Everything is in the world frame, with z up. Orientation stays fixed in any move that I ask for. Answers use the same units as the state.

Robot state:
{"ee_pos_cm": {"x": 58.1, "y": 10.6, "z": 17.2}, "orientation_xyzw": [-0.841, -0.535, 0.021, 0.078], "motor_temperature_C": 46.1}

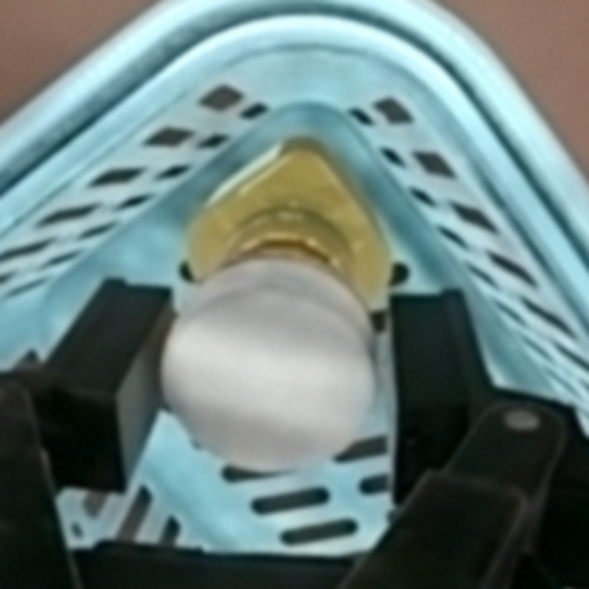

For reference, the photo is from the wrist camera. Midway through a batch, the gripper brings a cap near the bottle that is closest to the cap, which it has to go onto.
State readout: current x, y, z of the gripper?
{"x": 58.1, "y": 10.6, "z": 17.2}
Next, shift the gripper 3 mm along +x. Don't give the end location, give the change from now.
{"x": 0.3, "y": 0.0, "z": 0.0}
